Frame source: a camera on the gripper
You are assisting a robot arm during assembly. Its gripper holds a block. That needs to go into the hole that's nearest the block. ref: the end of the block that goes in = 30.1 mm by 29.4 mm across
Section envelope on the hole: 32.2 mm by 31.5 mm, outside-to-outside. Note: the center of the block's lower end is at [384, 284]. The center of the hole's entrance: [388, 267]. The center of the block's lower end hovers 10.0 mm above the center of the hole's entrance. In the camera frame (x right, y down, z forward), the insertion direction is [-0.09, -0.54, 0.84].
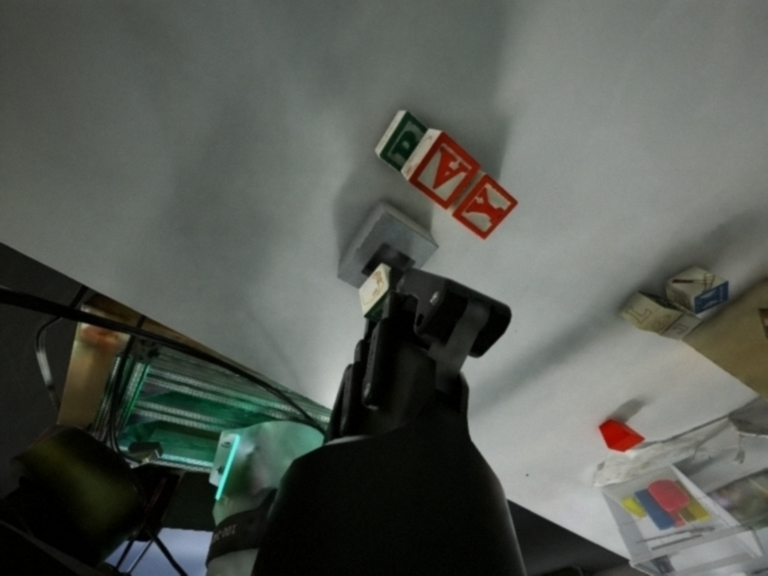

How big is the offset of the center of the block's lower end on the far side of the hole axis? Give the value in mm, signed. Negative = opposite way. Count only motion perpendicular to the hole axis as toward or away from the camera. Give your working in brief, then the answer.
Leading end at [384, 284], hole at [388, 267]
Gap along the axis ≈ 10.0 mm
Pushed straight in, it lands at [383, 277]
Its miss has a component of 9.2 px further from the camera
Scale that way ≈ 1.09 px/mm
Offset = 9.2 / 1.09 = 8.4 mm
Answer: 8.4
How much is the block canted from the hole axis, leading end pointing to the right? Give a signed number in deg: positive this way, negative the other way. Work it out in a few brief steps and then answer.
Leading end at [384, 284]
10 mm back along its center line: [387, 292]
If it were straight, that would be at [386, 291]
The difference has a component of 1.1 px to the right
At about 1.34 px/mm, that's 1.1 / 1.34 = 0.8 mm
Its tail end leans asin(0.8 / 10) = 5° that way, so its leading end points to the left
Answer: -5
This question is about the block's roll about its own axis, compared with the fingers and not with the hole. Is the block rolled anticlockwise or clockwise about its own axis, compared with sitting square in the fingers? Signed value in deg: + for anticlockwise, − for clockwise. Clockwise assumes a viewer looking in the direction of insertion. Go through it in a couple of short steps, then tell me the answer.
Across its leading end, its midline runs from [373, 297] to [396, 270]
Square in the fingers, that would run from [376, 298] to [393, 269]
So it's rolled about 11° clockwise
Answer: -11
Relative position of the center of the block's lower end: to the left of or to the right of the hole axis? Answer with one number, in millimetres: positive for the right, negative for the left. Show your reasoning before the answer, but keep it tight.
Leading end at [384, 284], hole at [388, 267]
Gap along the axis ≈ 10.0 mm
Pushed straight in, it lands at [383, 277]
Its miss has a component of 6.9 px to the left
Scale that way ≈ 1.26 px/mm
Offset = 6.9 / 1.26 = 5.5 mm
Answer: -5.5
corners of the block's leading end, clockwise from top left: [381, 261], [411, 278], [387, 303], [358, 289]
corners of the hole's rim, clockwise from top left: [383, 241], [416, 261], [393, 290], [360, 272]
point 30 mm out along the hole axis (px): [393, 287]
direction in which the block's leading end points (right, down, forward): [-0.19, -0.61, 0.77]
